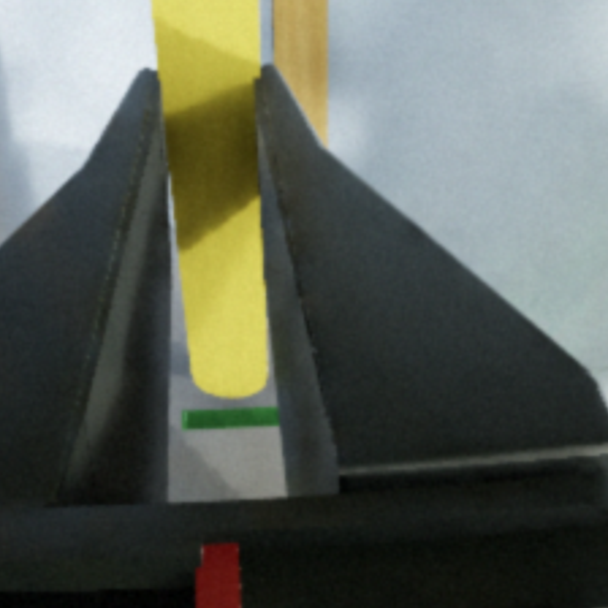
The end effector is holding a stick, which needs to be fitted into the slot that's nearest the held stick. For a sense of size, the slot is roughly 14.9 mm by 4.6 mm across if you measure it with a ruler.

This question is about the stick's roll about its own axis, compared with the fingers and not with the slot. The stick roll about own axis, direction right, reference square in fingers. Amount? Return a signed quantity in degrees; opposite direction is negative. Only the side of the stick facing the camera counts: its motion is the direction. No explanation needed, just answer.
-3
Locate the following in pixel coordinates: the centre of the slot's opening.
[233, 418]
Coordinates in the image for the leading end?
[232, 393]
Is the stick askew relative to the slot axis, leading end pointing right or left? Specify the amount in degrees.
Right, 1°
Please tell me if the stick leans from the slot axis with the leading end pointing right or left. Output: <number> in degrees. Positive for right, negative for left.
1
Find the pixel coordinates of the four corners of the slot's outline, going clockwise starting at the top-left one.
[186, 411], [278, 407], [280, 424], [186, 429]
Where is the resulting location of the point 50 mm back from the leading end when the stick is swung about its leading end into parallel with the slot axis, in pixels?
[220, 94]
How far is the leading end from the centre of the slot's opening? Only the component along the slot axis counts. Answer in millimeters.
4.8 mm
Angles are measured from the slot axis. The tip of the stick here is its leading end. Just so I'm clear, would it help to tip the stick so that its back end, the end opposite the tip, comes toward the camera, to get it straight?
No
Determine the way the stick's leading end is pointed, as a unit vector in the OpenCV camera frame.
[0.05, 0.80, 0.60]
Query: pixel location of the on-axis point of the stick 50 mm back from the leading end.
[212, 116]
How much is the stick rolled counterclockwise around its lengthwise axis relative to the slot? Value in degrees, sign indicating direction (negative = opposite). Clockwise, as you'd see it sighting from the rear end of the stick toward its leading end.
-4
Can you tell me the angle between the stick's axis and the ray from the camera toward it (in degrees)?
45°
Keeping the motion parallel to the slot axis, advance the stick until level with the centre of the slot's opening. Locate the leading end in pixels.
[233, 417]
